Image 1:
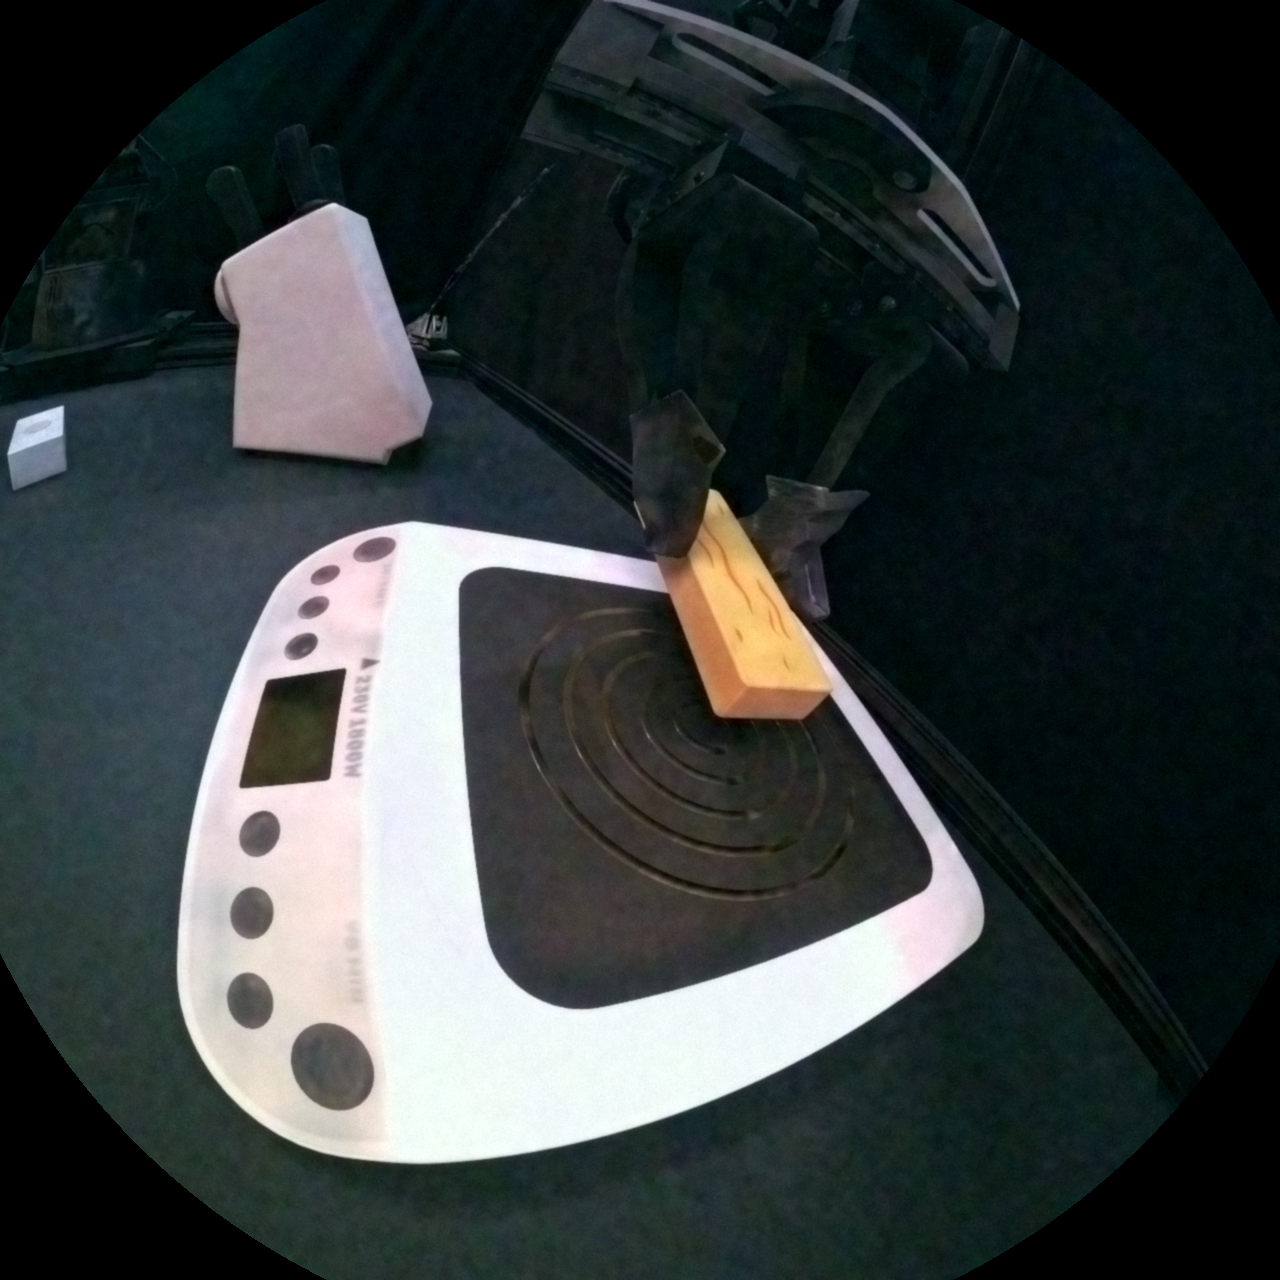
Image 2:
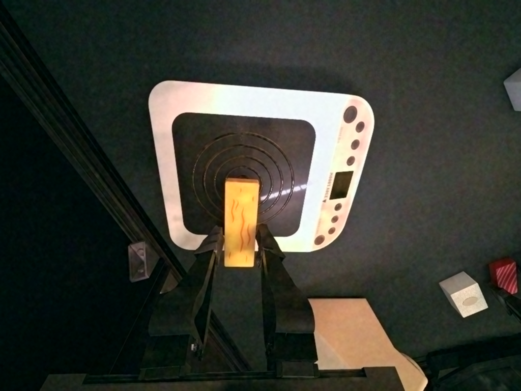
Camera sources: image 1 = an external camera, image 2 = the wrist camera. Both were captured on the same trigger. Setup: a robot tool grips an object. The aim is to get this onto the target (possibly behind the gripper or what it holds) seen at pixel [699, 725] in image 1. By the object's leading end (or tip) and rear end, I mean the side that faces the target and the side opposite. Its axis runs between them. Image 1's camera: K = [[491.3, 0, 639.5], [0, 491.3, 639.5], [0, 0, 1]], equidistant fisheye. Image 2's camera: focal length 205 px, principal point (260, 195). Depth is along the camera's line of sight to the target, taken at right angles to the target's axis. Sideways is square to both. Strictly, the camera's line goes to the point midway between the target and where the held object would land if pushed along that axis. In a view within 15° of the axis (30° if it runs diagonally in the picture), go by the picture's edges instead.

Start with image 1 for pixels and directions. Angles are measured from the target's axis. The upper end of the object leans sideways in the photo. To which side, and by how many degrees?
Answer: Right, 5°

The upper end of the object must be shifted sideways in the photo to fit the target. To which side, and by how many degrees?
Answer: Left, 5°

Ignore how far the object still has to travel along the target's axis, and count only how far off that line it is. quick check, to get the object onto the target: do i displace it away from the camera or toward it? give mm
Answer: toward the camera, 21 mm

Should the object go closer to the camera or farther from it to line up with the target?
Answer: Closer

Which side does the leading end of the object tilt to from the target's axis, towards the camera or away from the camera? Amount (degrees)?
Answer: 6° away

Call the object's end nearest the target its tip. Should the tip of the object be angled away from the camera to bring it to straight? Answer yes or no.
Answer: no

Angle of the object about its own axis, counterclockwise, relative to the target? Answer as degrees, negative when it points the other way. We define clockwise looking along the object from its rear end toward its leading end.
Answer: 0

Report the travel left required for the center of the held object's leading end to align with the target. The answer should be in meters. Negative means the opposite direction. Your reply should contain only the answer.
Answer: -0.015

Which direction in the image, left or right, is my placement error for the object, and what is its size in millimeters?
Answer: Left, 15 mm

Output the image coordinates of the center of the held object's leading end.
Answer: (707, 595)

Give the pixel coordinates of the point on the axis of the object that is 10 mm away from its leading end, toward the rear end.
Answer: (727, 566)

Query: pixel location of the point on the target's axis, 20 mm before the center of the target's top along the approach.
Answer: (739, 665)

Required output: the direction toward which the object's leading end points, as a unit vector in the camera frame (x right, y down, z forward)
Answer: [-0.40, 0.66, 0.64]

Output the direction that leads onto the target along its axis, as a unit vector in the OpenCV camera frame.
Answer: [-0.37, 0.75, 0.55]

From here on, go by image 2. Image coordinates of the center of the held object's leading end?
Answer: (241, 221)

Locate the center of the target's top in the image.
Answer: (245, 184)

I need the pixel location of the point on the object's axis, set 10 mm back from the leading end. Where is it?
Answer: (240, 227)

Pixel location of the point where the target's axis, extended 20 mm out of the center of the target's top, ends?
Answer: (245, 194)

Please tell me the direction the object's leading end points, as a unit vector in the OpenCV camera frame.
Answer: [-0.06, -0.33, 0.94]

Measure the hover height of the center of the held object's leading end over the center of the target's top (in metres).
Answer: 0.021

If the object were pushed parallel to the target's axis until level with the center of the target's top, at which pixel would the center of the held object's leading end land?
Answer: (241, 208)

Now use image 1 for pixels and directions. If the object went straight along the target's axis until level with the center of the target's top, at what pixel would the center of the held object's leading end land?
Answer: (674, 655)
